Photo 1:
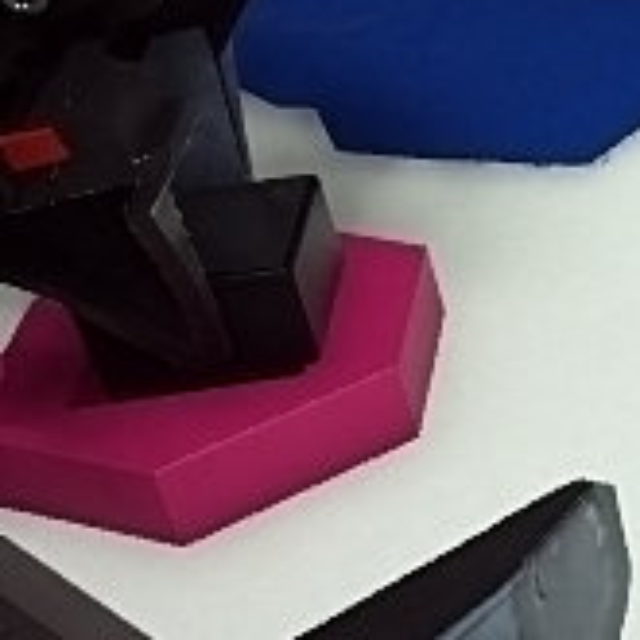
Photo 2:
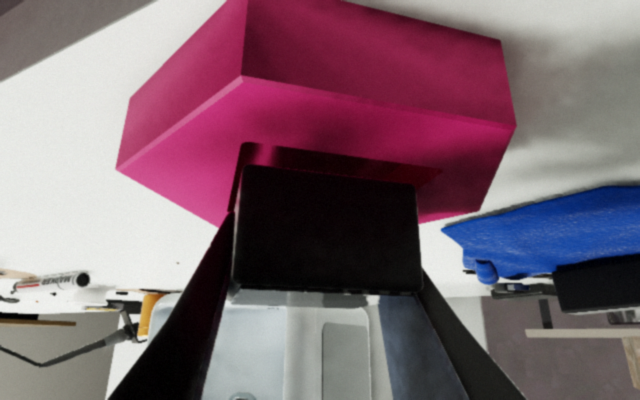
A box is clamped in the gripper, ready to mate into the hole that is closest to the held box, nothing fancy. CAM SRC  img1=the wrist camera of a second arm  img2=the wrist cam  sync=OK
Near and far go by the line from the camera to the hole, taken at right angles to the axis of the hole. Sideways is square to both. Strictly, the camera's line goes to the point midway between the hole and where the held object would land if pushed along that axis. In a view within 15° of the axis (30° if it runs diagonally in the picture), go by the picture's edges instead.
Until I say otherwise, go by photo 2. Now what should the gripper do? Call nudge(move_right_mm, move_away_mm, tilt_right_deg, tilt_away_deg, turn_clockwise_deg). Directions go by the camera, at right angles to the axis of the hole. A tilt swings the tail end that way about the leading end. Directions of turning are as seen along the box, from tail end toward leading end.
nudge(2.3, -5.5, 0, 0, 1)
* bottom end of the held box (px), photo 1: [232, 327]
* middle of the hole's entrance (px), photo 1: [209, 331]
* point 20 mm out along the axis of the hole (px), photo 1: [185, 268]
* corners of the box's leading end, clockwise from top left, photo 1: [148, 291], [347, 263], [321, 366], [103, 400]
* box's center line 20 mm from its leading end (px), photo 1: [209, 265]
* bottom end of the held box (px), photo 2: [312, 201]
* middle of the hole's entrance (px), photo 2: [320, 194]
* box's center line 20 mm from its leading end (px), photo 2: [311, 263]
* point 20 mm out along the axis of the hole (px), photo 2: [319, 258]
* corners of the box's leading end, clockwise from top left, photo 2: [243, 160], [417, 181], [356, 228], [232, 217]
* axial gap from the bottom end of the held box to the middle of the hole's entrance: 0.5 mm
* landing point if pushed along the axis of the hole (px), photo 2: [312, 200]
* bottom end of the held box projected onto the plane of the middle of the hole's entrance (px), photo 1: [233, 329]
